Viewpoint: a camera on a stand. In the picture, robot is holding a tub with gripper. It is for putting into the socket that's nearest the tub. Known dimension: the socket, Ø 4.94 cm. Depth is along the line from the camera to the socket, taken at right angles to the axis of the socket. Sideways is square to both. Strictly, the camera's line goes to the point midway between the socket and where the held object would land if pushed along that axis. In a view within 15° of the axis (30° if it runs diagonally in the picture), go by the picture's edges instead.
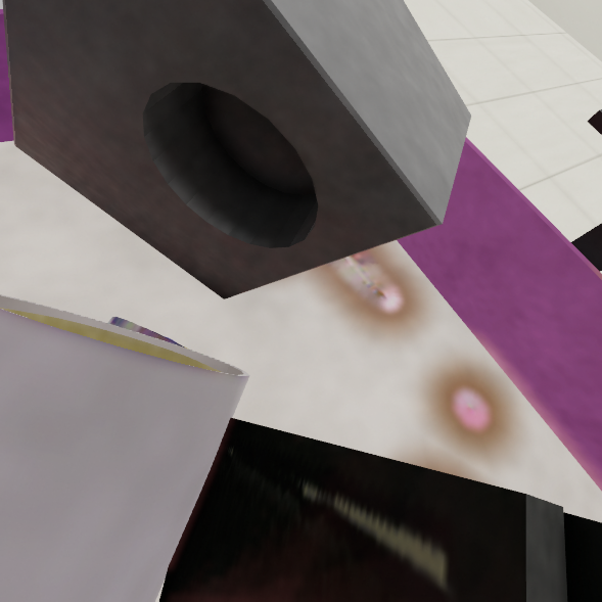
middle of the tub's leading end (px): [128, 336]
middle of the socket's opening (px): [230, 182]
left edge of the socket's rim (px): [143, 108]
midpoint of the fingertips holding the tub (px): [66, 462]
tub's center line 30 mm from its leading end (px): [34, 529]
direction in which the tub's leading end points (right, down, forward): [0.30, -0.91, 0.27]
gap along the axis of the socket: 46 mm
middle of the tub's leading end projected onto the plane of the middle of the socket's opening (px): [256, 176]

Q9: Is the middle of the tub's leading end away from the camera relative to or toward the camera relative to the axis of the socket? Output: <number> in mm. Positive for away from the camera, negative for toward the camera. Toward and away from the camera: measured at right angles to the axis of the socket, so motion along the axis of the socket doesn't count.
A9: -9

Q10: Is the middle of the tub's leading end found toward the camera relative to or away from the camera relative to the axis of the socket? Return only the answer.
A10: toward

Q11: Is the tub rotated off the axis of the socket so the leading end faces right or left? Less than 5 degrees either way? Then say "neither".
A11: left

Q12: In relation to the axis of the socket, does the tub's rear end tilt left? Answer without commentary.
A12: no

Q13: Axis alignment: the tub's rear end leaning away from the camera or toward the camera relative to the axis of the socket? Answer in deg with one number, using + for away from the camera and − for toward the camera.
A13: 12

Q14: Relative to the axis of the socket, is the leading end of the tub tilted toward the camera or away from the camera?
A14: toward
